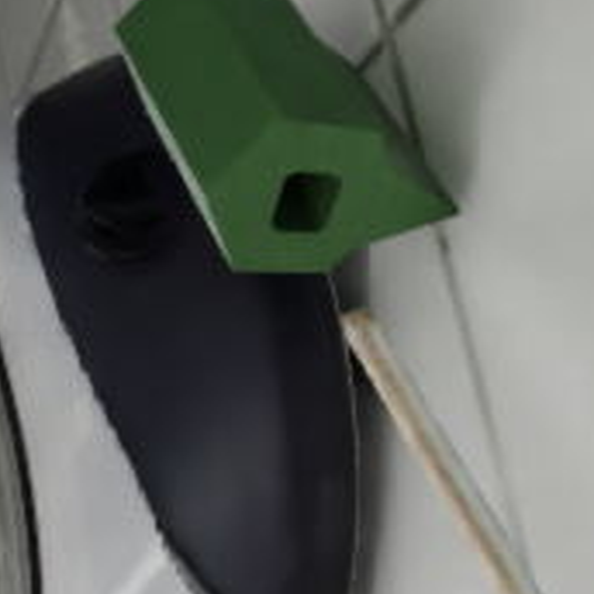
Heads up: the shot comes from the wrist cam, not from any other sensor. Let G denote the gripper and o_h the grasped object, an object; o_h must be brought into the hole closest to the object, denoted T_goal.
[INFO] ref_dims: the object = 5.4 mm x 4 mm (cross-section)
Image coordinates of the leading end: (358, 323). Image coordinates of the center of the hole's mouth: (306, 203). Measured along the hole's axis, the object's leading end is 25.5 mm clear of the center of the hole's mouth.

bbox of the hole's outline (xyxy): [267, 170, 345, 233]
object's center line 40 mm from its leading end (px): (495, 554)
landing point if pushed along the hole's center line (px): (287, 205)
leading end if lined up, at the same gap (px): (378, 320)

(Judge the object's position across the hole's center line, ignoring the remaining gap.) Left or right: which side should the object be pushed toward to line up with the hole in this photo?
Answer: right

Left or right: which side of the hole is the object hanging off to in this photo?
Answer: left

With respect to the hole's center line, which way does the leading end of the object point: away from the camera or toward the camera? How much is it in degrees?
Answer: away, 0.8°

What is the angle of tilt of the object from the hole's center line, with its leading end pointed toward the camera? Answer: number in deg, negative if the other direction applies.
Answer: -0.8

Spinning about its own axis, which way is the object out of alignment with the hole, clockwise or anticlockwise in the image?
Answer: It's out anticlockwise.
